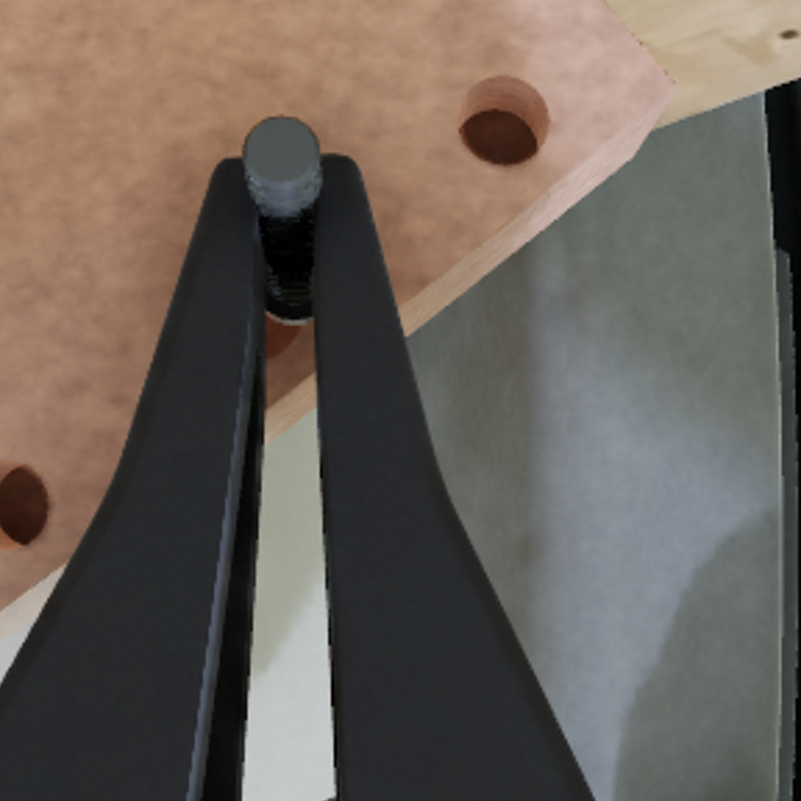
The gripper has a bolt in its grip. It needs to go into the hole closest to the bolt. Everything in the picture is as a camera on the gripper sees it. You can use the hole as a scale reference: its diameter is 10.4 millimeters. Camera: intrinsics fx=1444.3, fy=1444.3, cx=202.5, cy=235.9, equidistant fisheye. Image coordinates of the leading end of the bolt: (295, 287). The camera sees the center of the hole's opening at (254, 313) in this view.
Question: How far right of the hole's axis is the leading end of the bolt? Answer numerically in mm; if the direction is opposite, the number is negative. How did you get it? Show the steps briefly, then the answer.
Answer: Leading end at (295, 287), hole at (254, 313)
Gap along the axis ≈ 12.2 mm
Pushed straight in, it lands at (303, 304)
Its miss has a component of 49.0 px right
Scale that way ≈ 9.1 px/mm
Offset = 49.0 / 9.1 = 5.4 mm
So: 5.4

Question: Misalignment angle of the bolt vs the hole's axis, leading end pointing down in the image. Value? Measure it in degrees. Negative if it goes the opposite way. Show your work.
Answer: Leading end at (295, 287)
30 mm back along its center line: (285, 195)
If it were straight, that would be at (269, 233)
The difference has a component of 37.6 px up in the image
At about 12.12 px/mm, that's 37.6 / 12.12 = 3.1 mm
Its back end leans asin(3.1 / 30) = 6° that way, so its leading end points down in the image
So: 6

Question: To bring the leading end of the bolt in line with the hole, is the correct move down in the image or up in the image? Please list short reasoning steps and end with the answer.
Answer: Leading end at (295, 287), hole at (254, 313)
Gap along the axis ≈ 12.2 mm
Pushed straight in, it lands at (303, 304)
Its miss has a component of 8.7 px up in the image
Scale that way ≈ 9.05 px/mm
Offset = 8.7 / 9.05 = 1.0 mm
So: Down
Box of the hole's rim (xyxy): [207, 266, 302, 361]
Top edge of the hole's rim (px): (254, 266)
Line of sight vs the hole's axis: 9 deg
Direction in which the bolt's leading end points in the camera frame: [0.09, 0.28, 0.96]
